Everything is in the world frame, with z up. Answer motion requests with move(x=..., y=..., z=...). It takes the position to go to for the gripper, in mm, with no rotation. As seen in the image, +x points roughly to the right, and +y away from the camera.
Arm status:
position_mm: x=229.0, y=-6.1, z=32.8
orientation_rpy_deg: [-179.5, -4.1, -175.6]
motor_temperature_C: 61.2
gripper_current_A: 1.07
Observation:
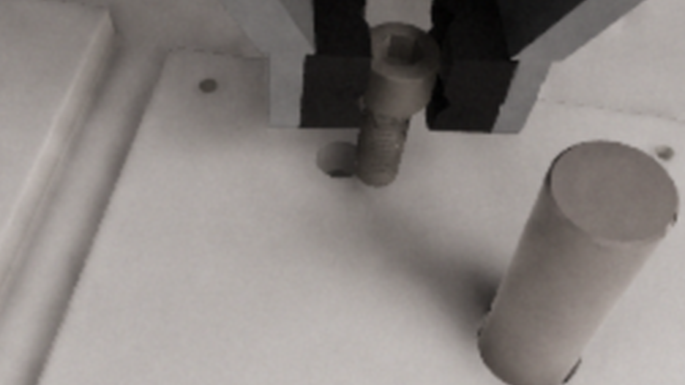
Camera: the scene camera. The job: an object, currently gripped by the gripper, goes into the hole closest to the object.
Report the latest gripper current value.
1.07 A
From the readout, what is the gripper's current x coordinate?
229.0
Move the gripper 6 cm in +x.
move(x=289.0, y=-6.1, z=32.8)
